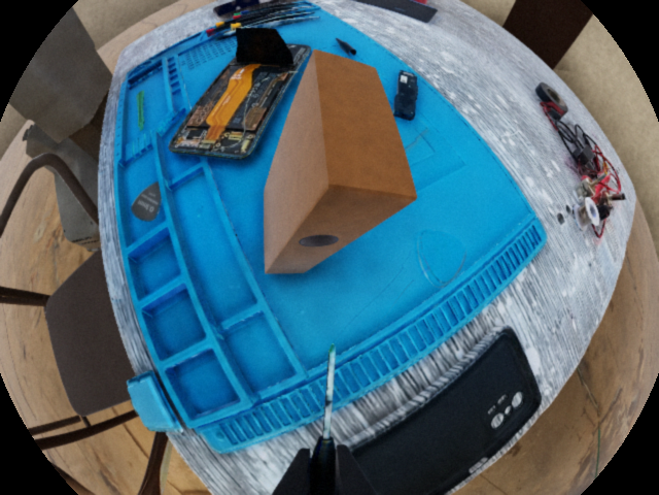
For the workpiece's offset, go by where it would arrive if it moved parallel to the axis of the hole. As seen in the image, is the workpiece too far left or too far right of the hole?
Too far right

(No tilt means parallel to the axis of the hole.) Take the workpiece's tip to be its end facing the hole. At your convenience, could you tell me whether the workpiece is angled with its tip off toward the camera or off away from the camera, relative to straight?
Away

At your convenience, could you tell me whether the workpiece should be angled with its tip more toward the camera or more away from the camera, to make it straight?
Toward

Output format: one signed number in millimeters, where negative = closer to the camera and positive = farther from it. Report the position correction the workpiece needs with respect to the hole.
-4.0

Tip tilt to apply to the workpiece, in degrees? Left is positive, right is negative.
+9°
